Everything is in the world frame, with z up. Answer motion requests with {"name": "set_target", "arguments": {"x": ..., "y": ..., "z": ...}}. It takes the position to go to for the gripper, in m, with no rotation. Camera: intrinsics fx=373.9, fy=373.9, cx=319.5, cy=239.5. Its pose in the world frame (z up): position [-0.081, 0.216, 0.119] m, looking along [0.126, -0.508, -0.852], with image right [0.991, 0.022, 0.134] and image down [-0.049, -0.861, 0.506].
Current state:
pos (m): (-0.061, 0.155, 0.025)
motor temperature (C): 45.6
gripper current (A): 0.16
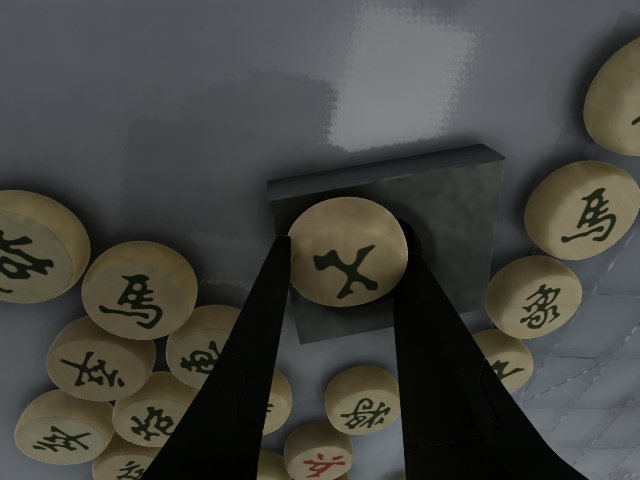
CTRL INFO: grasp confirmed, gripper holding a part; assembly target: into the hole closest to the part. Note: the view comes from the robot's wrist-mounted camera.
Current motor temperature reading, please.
45.6 C
